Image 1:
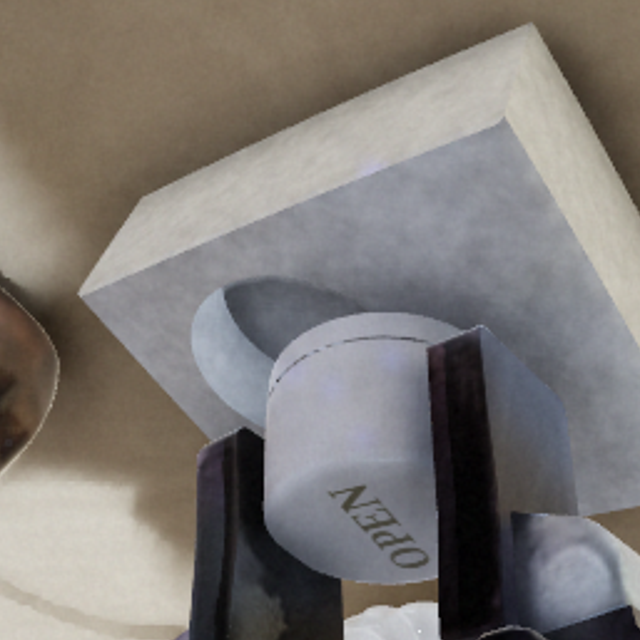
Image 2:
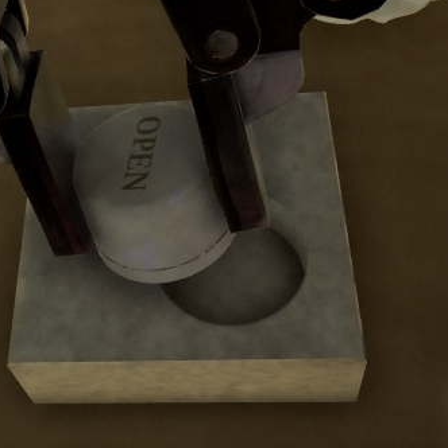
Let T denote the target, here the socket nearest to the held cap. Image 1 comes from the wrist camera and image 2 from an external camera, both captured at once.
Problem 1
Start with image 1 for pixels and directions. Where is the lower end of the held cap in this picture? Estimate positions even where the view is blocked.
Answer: [386, 391]
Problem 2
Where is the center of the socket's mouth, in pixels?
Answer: [297, 365]
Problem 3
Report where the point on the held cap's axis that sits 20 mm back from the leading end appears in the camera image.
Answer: [383, 520]
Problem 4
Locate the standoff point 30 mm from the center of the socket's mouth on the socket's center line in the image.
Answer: [225, 534]
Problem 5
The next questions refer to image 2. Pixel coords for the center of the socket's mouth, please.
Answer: [229, 253]
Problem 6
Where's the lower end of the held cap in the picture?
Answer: [166, 222]
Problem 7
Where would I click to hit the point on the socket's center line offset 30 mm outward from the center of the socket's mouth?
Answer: [223, 175]
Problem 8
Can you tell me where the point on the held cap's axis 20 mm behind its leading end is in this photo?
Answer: [142, 157]
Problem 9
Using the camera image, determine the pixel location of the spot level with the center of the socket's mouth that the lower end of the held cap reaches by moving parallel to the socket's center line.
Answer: [168, 232]
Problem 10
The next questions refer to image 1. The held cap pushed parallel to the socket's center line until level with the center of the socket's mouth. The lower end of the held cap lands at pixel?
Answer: [393, 371]
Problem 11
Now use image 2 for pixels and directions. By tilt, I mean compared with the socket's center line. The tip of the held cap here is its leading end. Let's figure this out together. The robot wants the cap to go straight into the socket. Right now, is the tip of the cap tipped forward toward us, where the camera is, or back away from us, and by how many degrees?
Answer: Forward toward us, 12 degrees.
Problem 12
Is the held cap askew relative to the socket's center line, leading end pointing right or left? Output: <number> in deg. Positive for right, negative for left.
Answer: 7
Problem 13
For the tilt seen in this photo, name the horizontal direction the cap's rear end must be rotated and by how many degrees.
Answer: Right, 7°
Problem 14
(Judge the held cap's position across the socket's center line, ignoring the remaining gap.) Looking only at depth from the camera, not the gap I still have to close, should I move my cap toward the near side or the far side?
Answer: Toward the near side.
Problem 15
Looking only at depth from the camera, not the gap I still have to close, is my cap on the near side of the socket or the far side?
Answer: It's on the far side.
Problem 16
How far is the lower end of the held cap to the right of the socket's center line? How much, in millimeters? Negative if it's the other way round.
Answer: -12.1
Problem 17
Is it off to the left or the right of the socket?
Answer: left
